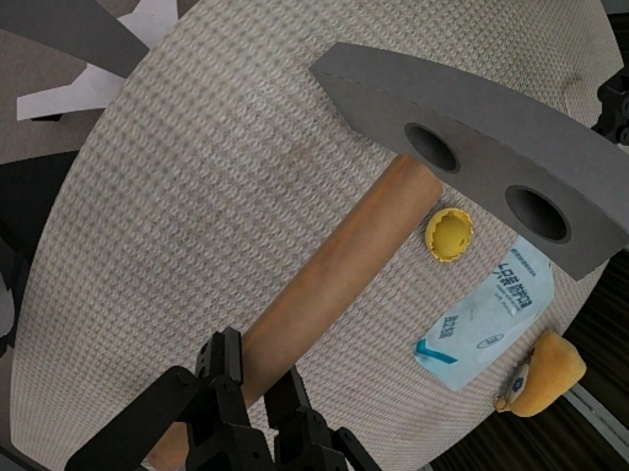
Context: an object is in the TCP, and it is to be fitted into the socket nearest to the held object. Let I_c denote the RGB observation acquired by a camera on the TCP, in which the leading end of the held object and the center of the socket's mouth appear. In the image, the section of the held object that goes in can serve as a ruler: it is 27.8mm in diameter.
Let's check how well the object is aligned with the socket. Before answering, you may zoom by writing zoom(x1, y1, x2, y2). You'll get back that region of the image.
zoom(230, 60, 500, 330)
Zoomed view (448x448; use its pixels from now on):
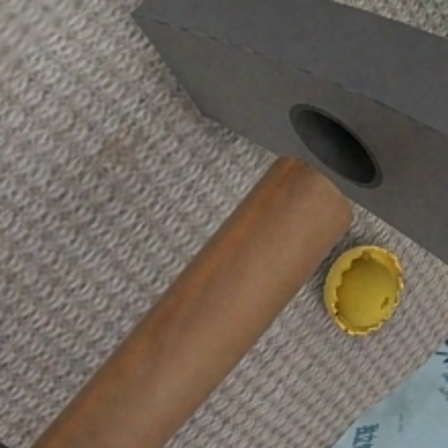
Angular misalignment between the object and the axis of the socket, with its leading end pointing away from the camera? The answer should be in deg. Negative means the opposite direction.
2
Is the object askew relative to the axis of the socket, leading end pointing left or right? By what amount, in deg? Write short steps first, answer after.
Leading end at [314, 190]
50 mm back along its center line: [200, 328]
If it were straight, that would be at [196, 323]
The difference has a component of 5.9 px right
At about 3.66 px/mm, that's 5.9 / 3.66 = 1.6 mm
Its tail end leans asin(1.6 / 50) = 2° that way, so its leading end points left
Answer: 2° left
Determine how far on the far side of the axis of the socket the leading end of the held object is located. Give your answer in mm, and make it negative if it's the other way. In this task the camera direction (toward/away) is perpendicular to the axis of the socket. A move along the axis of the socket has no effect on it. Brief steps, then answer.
Leading end at [314, 190], socket at [334, 147]
Gap along the axis ≈ 13.5 mm
Pushed straight in, it lands at [342, 157]
Its miss has a component of 2.0 px away from the camera
Scale that way ≈ 1.31 px/mm
Offset = 2.0 / 1.31 = 1.5 mm
Answer: 1.5
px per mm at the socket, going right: 3.5
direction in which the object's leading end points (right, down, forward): [0.64, -0.76, -0.06]
